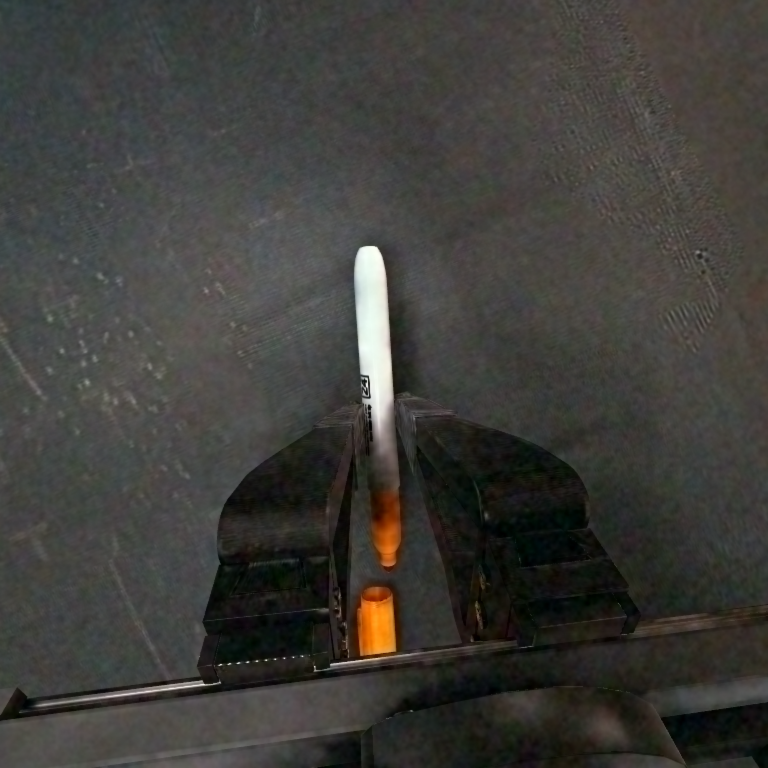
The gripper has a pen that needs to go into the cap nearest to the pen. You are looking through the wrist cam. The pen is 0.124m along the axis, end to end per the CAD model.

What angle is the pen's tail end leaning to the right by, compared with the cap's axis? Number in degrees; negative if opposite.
0

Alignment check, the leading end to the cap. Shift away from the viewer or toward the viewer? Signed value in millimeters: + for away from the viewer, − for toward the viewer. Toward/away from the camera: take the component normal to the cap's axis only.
+7.4

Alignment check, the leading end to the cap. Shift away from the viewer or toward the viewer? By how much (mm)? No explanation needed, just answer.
Away, 7.4 mm

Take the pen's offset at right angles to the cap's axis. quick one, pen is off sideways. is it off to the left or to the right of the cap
to the right

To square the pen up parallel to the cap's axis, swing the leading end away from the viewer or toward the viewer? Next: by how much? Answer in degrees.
Toward, 11°
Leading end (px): (389, 572)
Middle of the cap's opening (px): (376, 593)
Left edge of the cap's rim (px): (362, 594)
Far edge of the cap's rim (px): (376, 586)
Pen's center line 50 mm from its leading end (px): (381, 453)
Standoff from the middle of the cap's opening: 12.0 mm
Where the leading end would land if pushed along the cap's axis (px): (390, 602)
